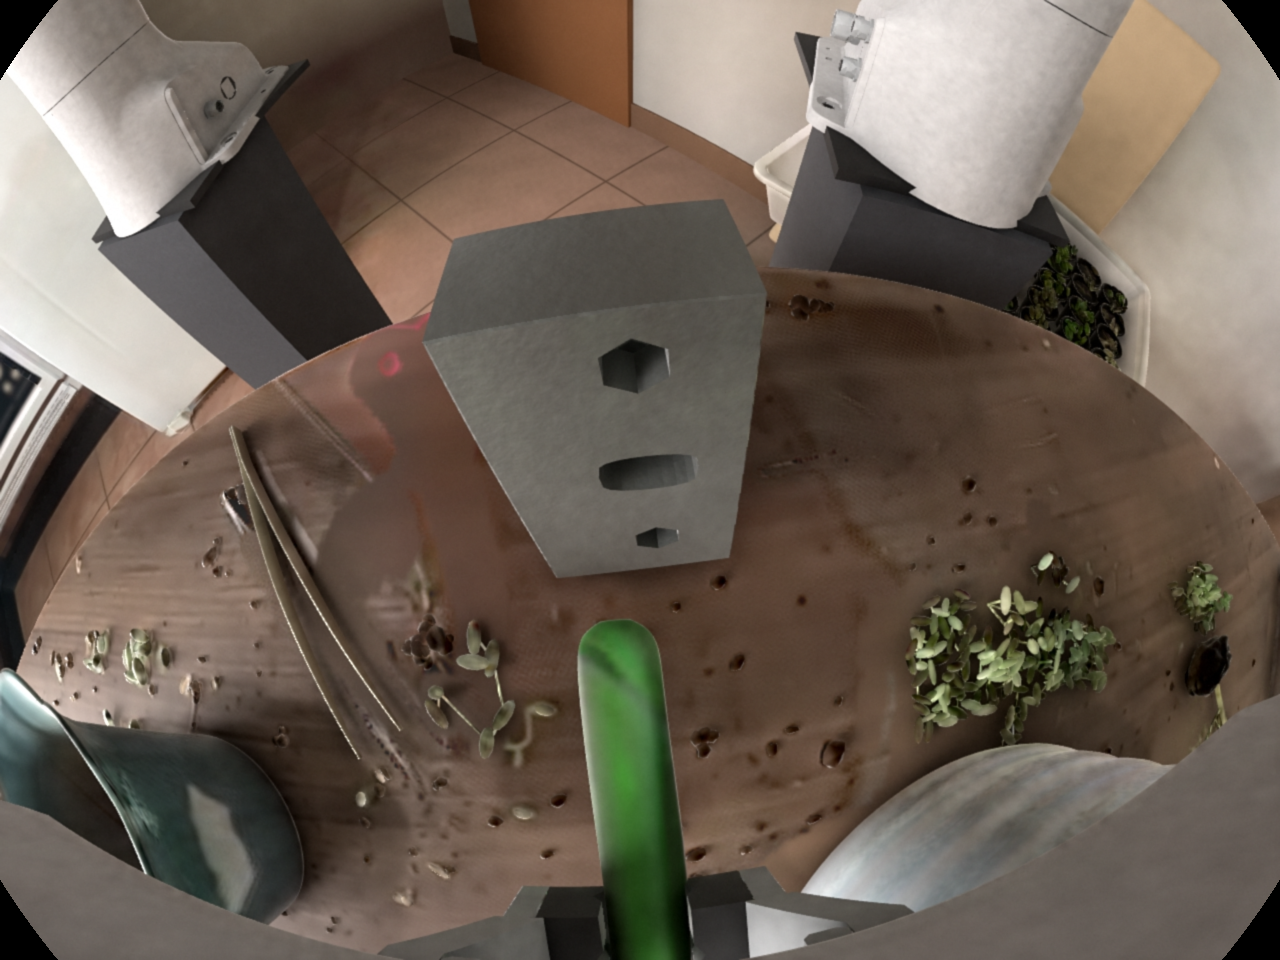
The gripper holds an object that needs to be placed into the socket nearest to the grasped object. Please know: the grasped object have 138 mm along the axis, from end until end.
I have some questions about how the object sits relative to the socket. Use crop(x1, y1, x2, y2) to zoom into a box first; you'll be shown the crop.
crop(320, 340, 940, 960)
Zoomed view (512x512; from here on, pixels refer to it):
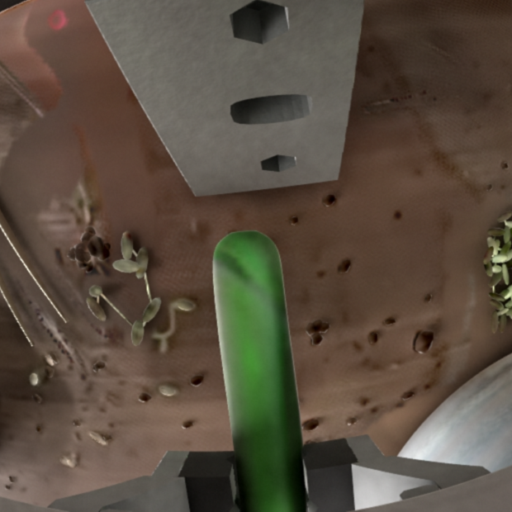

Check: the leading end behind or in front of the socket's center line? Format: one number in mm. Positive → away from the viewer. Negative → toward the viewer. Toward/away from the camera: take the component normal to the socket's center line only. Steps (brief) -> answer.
Leading end at [243, 233], socket at [271, 110]
Gap along the axis ≈ 30.9 mm
Pushed straight in, it lands at [235, 119]
Its miss has a component of 6.4 px away from the viewer
Scale that way ≈ 2.07 px/mm
Offset = 6.4 / 2.07 = 3.1 mm
=> +3.1

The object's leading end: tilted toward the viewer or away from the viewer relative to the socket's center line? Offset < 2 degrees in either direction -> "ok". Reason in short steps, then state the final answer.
Leading end at [243, 233]
50 mm back along its center line: [264, 451]
If it were straight, that would be at [263, 451]
The difference has a component of 0.4 px toward the viewer
At about 0.96 px/mm, that's 0.4 / 0.96 = 0.4 mm
Its rear end leans asin(0.4 / 50) = 0° that way
=> ok

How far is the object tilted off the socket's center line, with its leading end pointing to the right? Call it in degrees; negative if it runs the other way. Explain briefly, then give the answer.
Leading end at [243, 233]
50 mm back along its center line: [264, 451]
If it were straight, that would be at [263, 451]
The difference has a component of 1.3 px to the right
At about 4.86 px/mm, that's 1.3 / 4.86 = 0.3 mm
Its rear end leans asin(0.3 / 50) = 0° that way
=> 0
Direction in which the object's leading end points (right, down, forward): [-0.10, -0.84, 0.54]
